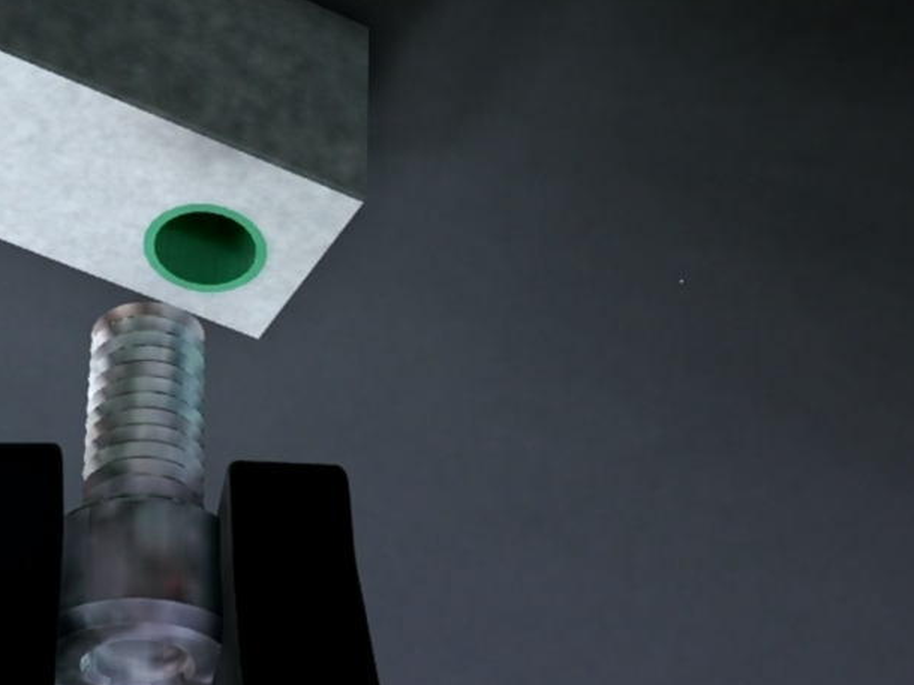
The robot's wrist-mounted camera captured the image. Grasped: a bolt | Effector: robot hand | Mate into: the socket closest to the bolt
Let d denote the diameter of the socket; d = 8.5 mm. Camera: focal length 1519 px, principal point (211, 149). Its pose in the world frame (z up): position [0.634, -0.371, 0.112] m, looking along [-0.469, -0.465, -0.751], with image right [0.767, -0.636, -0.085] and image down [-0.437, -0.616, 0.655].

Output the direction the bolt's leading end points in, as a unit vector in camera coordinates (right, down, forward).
[0.00, -0.71, 0.70]
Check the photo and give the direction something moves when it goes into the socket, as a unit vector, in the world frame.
[0.00, 0.00, -1.00]
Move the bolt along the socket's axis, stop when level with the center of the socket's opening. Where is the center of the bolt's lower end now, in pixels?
(174, 165)
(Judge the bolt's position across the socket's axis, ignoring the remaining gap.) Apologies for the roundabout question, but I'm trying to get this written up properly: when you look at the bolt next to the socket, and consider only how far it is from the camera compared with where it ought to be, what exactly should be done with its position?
Move it farther from the camera
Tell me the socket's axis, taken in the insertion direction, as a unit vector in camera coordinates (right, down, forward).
[0.09, -0.66, 0.75]
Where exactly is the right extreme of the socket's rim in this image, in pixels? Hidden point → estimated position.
(256, 256)
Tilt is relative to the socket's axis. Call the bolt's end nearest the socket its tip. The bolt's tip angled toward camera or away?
toward
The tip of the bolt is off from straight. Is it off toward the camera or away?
toward
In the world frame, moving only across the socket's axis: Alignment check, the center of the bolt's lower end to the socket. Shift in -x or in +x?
-x
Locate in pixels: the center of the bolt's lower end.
(148, 337)
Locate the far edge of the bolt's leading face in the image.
(143, 370)
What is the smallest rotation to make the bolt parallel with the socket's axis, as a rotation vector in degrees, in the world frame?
[-7, -1, 0]
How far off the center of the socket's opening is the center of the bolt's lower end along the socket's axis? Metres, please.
0.018 m
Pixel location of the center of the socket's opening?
(205, 249)
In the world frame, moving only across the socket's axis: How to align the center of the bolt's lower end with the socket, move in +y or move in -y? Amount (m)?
-y, 0.008 m
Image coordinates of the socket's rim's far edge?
(199, 284)
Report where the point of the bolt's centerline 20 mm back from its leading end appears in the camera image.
(140, 601)
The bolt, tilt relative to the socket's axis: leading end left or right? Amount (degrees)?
Left, 6 deg
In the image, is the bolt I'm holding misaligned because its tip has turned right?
No
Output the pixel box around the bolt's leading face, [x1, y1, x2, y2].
[91, 301, 204, 370]
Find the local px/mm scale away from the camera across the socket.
8.6
